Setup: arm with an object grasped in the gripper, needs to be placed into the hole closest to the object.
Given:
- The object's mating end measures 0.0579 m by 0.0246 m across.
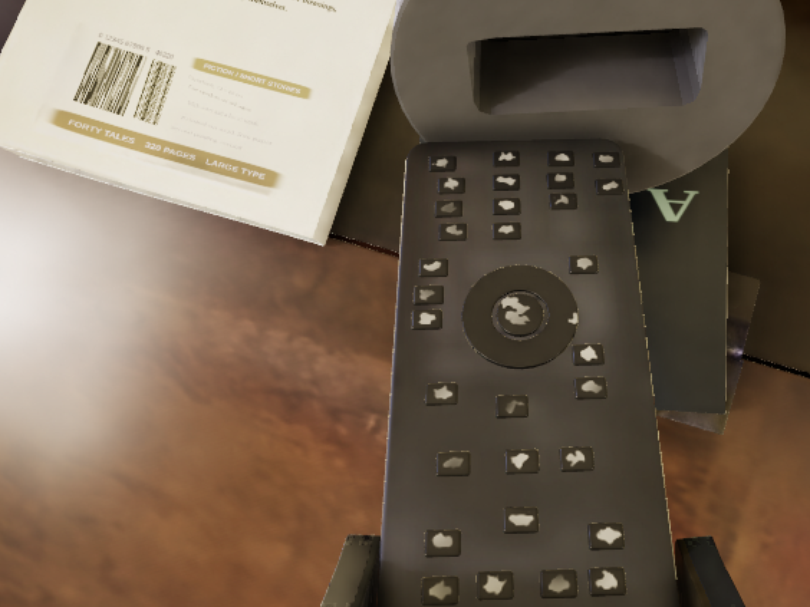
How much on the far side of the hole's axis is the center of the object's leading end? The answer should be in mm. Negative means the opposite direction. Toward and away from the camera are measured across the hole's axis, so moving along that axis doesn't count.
30.5

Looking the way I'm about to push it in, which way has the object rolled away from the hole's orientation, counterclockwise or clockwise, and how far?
Clockwise, 3°.

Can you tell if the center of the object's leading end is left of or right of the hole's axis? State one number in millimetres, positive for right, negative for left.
-20.3

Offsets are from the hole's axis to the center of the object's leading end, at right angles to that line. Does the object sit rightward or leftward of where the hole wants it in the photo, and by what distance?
Leftward, 20.3 mm

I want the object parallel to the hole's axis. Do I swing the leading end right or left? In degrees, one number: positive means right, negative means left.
0

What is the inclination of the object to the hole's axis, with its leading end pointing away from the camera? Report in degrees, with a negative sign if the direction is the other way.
-4

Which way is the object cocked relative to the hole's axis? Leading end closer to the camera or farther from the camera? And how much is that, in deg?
4° closer
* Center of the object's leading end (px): (514, 164)
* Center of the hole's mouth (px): (586, 73)
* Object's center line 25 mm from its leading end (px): (517, 239)
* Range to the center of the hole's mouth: 22.4 cm
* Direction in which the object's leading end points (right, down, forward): [-0.03, -0.80, 0.60]
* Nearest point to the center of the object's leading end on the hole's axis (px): (587, 77)
